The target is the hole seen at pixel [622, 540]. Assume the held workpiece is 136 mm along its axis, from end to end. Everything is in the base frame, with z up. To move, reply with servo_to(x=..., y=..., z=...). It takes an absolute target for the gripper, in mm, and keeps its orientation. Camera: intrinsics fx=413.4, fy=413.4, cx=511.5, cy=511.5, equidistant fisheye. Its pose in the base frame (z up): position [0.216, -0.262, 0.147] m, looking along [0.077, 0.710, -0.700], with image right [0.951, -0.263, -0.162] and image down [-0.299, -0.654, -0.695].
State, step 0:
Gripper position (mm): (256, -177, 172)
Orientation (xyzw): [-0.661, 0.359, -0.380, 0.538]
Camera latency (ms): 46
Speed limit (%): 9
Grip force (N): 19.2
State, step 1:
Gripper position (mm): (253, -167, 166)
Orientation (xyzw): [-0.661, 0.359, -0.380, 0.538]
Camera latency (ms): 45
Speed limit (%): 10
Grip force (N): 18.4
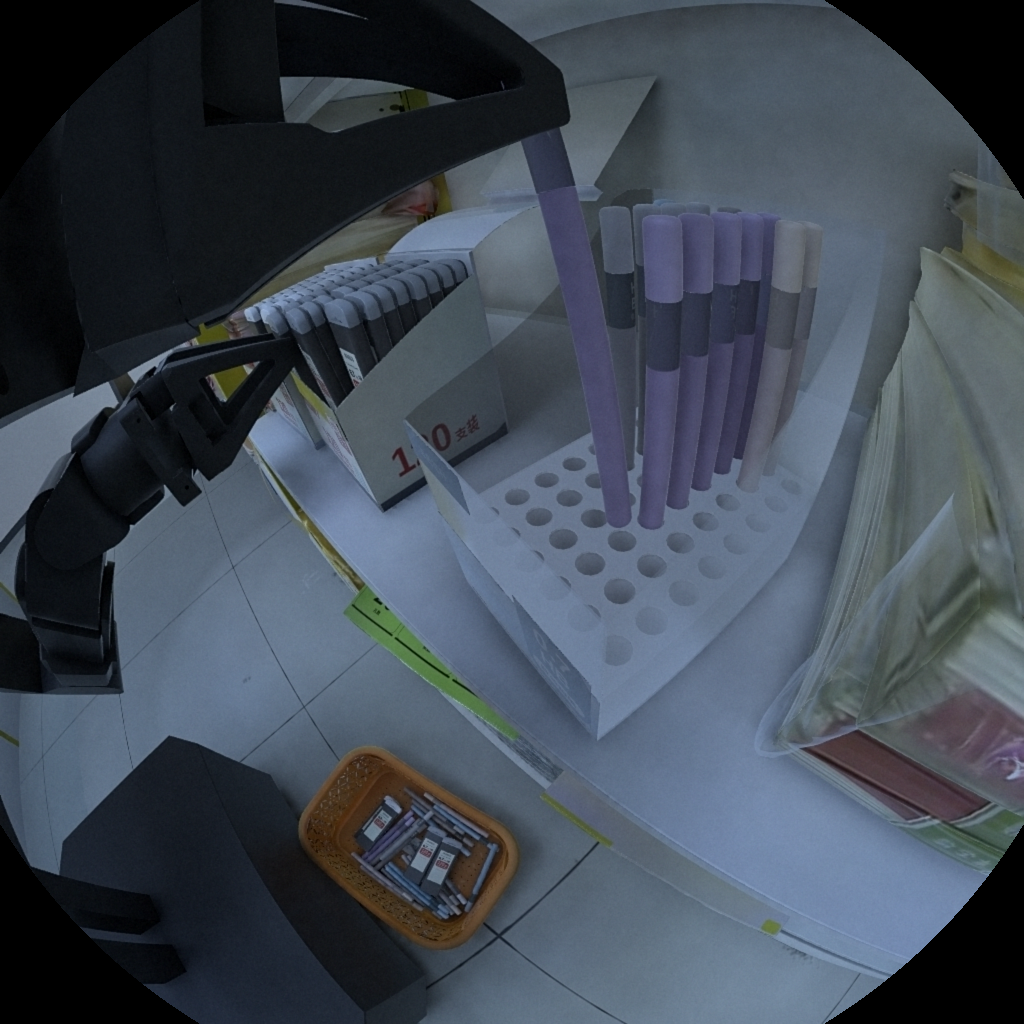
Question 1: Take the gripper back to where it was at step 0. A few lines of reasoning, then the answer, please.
Now at (253, -167, 166)
Move by (3, -10, 6)
x: 253 + 3 = 256
y: -167 - 10 = -177
z: 166 + 6 = 172
So: servo_to(x=256, y=-177, z=172)
